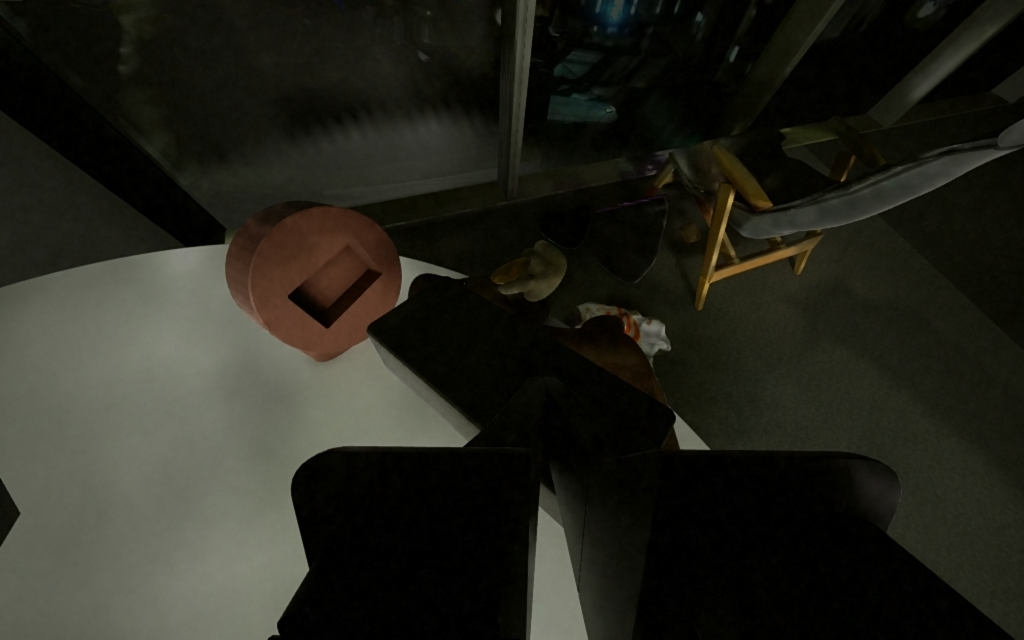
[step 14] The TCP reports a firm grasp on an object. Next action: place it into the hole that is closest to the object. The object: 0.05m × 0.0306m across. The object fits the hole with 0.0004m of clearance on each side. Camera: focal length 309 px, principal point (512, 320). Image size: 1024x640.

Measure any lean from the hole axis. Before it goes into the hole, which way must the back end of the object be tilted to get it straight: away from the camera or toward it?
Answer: The back end must be tilted 5° toward the camera.
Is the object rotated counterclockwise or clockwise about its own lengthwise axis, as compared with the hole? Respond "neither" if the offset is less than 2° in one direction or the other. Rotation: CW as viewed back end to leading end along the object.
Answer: clockwise
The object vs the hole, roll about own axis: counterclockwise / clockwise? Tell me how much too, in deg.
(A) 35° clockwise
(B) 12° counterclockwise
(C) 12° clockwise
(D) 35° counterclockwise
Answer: C
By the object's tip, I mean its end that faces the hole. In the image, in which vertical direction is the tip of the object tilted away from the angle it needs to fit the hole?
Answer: Up
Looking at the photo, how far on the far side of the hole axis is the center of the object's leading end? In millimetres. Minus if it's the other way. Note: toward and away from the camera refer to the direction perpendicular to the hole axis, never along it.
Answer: 5
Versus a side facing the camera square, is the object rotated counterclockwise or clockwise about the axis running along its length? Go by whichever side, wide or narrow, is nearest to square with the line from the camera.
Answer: clockwise
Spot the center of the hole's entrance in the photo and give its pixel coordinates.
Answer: (340, 283)
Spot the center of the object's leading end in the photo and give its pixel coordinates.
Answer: (414, 318)
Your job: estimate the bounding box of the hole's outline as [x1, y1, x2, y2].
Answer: [286, 237, 383, 329]
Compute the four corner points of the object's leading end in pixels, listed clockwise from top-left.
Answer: (364, 325), (443, 273), (452, 313), (385, 364)
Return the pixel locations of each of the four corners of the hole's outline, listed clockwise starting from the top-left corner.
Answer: (286, 297), (353, 237), (383, 273), (327, 329)
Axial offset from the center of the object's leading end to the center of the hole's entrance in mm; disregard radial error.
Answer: 65 mm
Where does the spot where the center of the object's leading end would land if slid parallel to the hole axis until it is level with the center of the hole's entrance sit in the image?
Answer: (346, 289)
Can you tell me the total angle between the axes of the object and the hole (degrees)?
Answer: 11
